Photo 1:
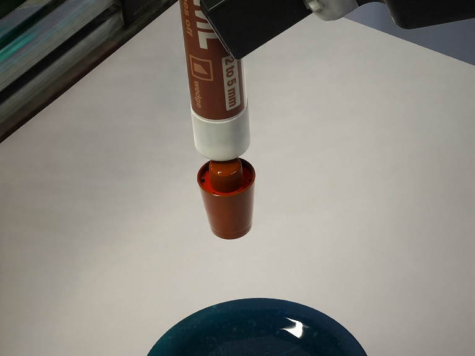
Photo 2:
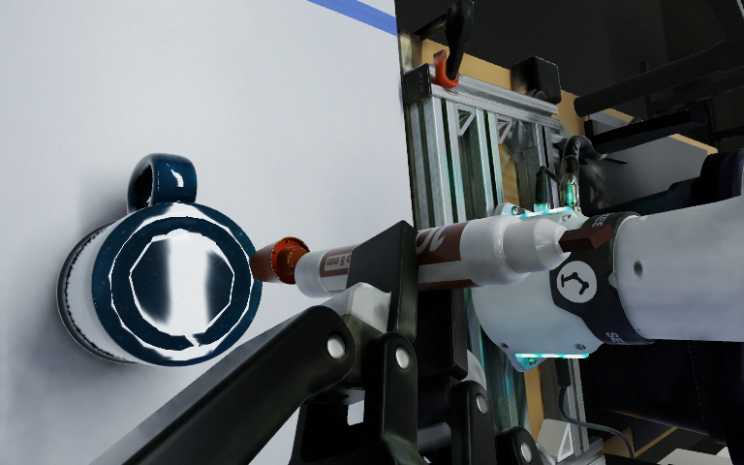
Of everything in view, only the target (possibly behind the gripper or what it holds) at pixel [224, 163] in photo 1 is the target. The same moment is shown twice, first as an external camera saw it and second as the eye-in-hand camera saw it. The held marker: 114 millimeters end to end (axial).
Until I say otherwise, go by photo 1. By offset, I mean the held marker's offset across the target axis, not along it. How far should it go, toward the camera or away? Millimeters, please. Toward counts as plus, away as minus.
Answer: +8 mm
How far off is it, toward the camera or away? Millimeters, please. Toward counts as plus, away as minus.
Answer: -8 mm
